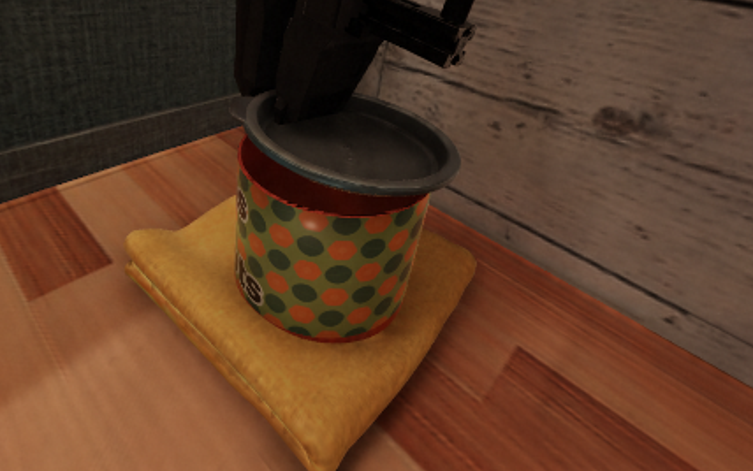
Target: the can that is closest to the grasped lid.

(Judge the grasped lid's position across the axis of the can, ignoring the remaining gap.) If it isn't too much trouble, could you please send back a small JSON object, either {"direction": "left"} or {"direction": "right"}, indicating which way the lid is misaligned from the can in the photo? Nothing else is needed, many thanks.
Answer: {"direction": "right"}

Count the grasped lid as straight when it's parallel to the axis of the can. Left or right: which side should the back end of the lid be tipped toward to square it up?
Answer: Left

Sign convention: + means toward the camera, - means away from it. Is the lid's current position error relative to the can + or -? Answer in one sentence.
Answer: The error is +.

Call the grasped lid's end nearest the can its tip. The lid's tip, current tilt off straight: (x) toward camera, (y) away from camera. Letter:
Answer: x
